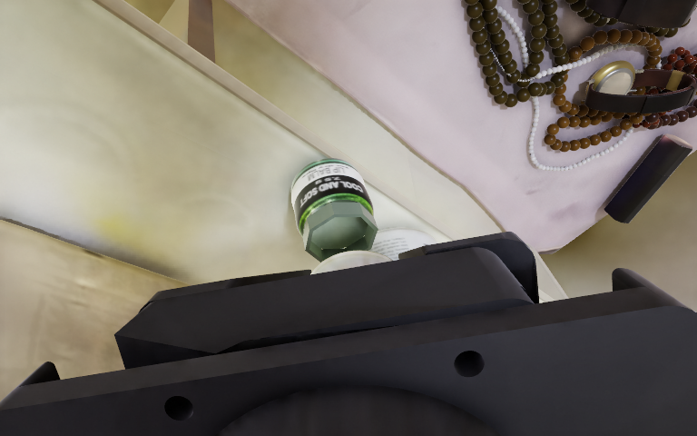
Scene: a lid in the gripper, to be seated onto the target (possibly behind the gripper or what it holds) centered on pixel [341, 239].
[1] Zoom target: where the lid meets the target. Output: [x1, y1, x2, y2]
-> [290, 160, 460, 330]
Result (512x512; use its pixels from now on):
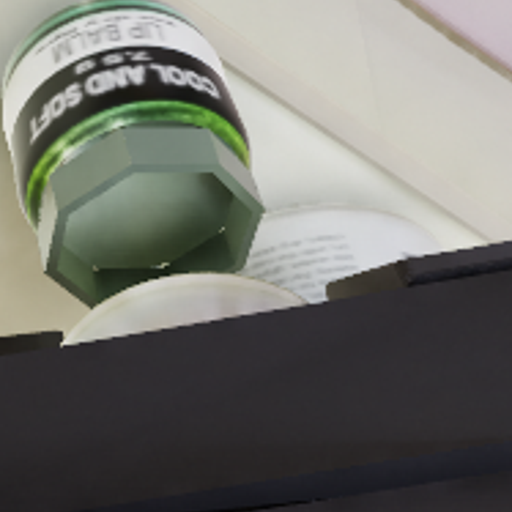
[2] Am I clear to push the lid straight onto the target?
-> No. Swing the lid's back end 7.7° to the right and 8.1° further from the camera, pivoting on its leading end. Then push it straight on.
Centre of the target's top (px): (154, 240)
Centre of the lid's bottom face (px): (198, 381)
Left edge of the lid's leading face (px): (53, 408)
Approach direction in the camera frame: [-0.22, -0.69, 0.69]
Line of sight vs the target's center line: 48.9°
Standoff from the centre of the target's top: 21.6 mm
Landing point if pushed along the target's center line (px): (156, 238)
